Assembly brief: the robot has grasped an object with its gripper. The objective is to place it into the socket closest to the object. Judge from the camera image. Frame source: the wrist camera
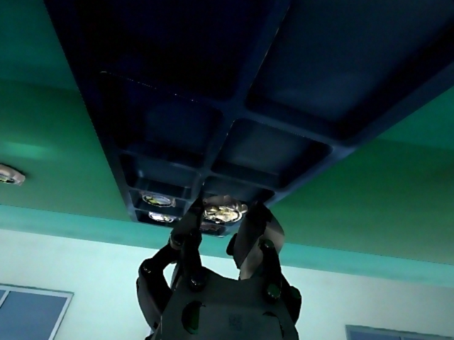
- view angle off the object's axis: 61 degrees
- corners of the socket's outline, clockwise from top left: [207, 174], [277, 192], [249, 213], [195, 201]
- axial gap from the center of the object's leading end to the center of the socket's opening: 9.7 mm
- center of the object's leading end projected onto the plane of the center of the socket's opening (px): [224, 195]
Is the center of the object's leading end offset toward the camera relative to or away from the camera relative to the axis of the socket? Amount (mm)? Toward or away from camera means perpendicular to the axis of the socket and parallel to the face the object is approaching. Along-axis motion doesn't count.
Hard to tell from this view: probably between 10.0 mm toward and 0.0 mm. A closer look or another angle would help.
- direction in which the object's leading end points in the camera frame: [0.09, -0.77, 0.63]
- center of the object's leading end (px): [223, 204]
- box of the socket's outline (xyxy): [195, 174, 277, 213]
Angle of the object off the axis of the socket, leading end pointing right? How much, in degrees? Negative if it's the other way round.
0
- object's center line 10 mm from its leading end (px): [222, 214]
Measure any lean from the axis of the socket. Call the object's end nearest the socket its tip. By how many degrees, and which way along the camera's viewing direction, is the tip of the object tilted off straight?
7° away from the camera
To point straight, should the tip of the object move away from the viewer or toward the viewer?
toward
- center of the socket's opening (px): [232, 197]
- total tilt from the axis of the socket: 7 degrees
